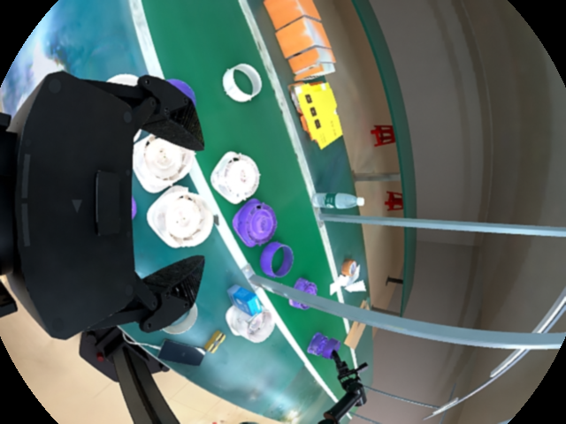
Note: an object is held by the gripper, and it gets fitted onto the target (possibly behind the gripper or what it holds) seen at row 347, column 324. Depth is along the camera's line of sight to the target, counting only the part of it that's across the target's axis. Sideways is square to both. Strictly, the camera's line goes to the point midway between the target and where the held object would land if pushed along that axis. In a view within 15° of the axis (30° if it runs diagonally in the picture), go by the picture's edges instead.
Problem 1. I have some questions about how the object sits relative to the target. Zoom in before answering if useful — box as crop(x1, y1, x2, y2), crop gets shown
crop(280, 300, 380, 400)
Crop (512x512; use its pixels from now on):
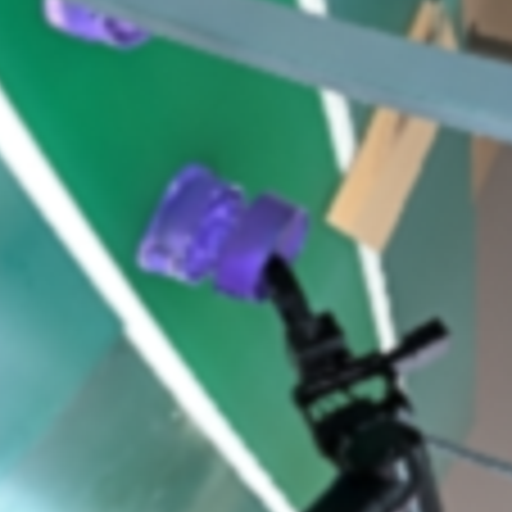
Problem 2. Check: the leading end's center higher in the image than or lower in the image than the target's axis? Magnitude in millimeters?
Unclear from this view: probably between 17.0 mm higher and 5.0 mm lower. A closer look or another angle would help.
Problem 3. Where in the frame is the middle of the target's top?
(228, 241)
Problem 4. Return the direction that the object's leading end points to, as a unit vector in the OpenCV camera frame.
[-0.76, -0.11, 0.64]
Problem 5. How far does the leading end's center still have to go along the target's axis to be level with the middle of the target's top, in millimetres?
Can't tell exactly from this far: roughly 0 to 74 mm. A closer look would help.
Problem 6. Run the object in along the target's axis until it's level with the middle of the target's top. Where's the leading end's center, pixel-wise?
(231, 235)
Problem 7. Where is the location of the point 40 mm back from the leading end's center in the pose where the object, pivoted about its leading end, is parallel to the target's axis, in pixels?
(275, 253)
